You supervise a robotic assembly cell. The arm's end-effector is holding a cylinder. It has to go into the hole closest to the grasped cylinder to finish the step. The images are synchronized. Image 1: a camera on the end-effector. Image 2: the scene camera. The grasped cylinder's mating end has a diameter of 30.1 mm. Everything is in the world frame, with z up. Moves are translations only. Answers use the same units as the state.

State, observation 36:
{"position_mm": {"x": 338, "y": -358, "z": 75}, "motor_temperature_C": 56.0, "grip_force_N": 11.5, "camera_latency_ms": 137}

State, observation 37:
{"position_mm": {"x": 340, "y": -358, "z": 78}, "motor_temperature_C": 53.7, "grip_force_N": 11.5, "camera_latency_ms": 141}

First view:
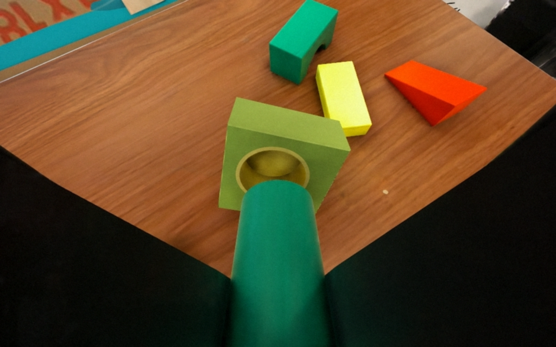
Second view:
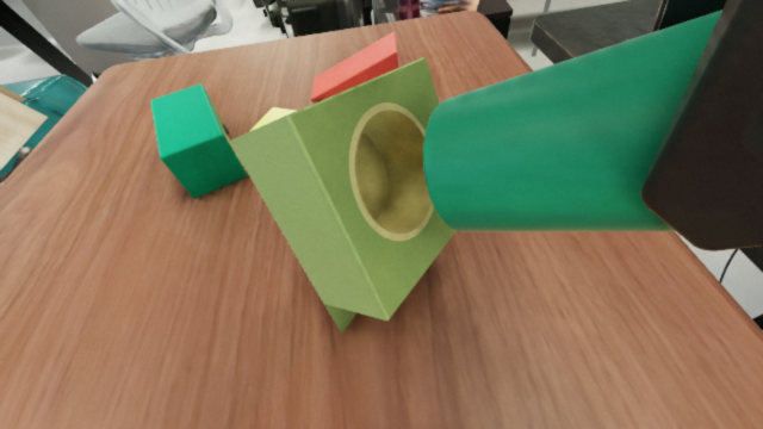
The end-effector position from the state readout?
{"x": 340, "y": -358, "z": 78}
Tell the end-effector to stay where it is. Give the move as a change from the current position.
{"x": 0, "y": 0, "z": 0}
